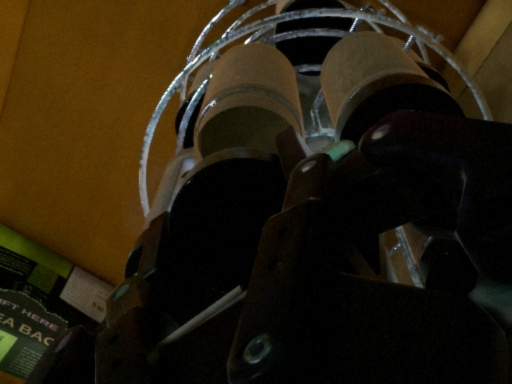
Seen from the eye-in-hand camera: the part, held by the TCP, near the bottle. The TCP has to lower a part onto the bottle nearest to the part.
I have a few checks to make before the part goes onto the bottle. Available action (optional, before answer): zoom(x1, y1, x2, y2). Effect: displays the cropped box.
zoom(130, 80, 390, 340)
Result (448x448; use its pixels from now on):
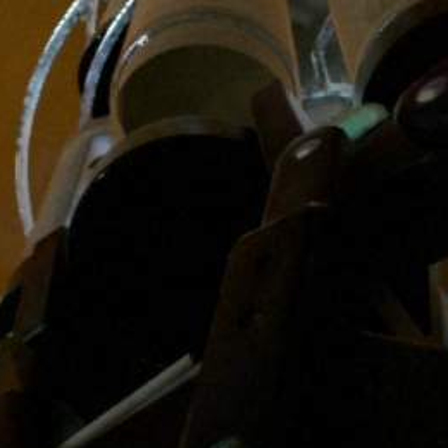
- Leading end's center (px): [197, 233]
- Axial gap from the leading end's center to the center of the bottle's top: 38.5 mm
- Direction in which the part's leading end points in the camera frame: [0.00, -0.34, 0.94]
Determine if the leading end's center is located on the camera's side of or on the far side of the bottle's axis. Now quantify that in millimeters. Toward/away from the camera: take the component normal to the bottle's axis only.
Far side, 7.8 mm
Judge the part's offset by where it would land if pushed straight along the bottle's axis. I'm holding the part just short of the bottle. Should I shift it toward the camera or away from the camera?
I should shift it toward the camera.
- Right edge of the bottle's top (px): [290, 119]
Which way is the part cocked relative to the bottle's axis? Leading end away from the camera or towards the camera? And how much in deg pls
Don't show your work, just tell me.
Away, 8 degrees
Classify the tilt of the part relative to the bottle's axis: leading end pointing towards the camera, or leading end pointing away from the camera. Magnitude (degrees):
Away, 8 degrees
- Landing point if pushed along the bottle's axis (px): [204, 144]
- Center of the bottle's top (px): [205, 112]
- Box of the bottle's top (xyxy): [120, 30, 290, 187]
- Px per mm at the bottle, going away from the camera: 4.2
